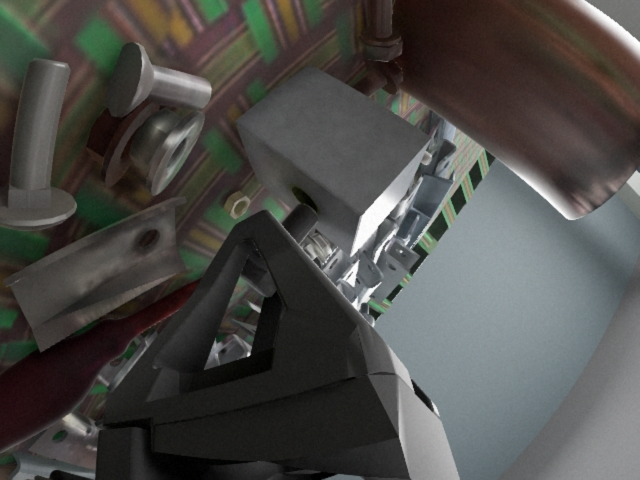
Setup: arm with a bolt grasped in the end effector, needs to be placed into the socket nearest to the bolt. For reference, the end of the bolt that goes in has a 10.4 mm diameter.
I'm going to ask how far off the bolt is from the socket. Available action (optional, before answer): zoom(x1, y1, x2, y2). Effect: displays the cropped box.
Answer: zoom(220, 160, 360, 300)
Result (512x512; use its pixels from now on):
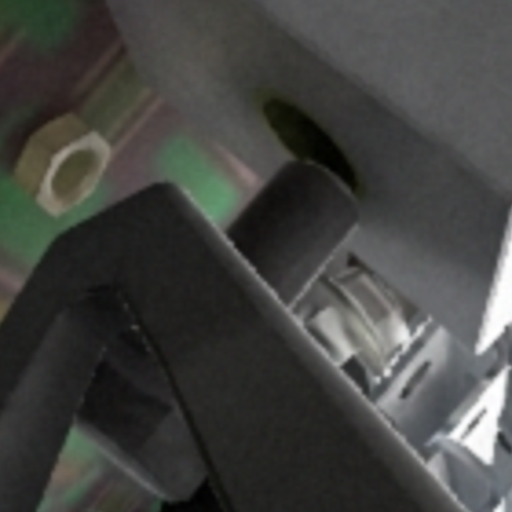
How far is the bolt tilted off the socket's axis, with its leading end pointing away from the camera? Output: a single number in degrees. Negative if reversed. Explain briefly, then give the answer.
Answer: If it were straight, the bolt would be seen about 74° from end-on
It's seen about 70° from end-on
Its tail end leans 74 - 70 = 4° towards the camera, so its leading end points away from the camera
Final answer: 4
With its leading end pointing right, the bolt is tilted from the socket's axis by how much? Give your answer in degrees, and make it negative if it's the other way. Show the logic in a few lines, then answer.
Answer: Leading end at (327, 185)
30 mm back along its center line: (146, 406)
If it were straight, that would be at (128, 392)
The difference has a component of 22.4 px right
At about 10.0 px/mm, that's 22.4 / 10.0 = 2.2 mm
Its tail end leans asin(2.2 / 30) = 4° that way, so its leading end points left
Final answer: -4
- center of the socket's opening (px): (309, 145)
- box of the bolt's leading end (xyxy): [289, 152, 366, 218]
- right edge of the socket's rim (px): (355, 191)
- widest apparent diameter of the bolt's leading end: 97 px
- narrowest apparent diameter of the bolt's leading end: 33 px
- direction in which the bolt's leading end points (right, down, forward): [0.59, -0.75, 0.30]
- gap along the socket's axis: 2.0 mm
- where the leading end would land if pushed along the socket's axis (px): (339, 173)
